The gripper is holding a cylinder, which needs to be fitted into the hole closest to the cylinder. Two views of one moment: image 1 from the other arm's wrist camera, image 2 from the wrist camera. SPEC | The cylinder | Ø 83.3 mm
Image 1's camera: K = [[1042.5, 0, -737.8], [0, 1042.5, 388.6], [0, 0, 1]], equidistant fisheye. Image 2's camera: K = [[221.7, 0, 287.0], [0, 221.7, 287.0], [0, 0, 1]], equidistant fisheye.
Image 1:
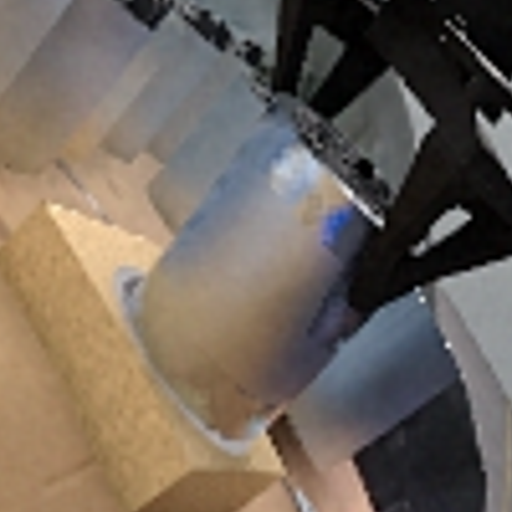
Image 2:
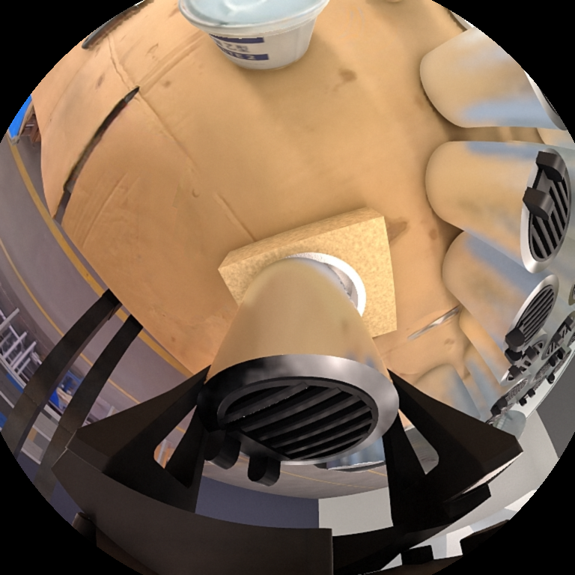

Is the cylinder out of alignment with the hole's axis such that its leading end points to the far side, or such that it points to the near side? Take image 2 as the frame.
Far side
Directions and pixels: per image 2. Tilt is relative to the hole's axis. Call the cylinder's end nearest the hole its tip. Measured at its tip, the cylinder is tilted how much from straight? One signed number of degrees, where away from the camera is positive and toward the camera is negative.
+8.6°
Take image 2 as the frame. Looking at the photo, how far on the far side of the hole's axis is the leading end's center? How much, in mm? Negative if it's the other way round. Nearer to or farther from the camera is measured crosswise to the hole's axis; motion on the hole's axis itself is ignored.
-5
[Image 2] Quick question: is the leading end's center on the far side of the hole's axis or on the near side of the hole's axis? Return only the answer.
Near side
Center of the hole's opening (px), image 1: (186, 356)
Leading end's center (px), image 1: (198, 359)
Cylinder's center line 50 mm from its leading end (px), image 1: (270, 277)
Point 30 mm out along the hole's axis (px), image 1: (232, 312)
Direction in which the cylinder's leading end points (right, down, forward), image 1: [-0.09, 0.62, 0.78]
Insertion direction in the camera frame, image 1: [-0.23, 0.57, 0.79]
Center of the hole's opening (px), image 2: (308, 307)
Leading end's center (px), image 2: (296, 307)
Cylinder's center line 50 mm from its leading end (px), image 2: (297, 345)
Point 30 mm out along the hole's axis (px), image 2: (310, 331)
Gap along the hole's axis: 7 mm
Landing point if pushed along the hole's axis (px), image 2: (296, 302)
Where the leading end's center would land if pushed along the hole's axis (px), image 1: (187, 370)
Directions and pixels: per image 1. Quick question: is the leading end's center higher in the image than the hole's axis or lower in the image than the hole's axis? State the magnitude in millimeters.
Lower, 5 mm
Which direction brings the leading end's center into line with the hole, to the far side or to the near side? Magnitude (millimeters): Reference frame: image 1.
Far side, 10 mm
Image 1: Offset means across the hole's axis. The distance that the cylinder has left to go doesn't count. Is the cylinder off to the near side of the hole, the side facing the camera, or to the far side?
near
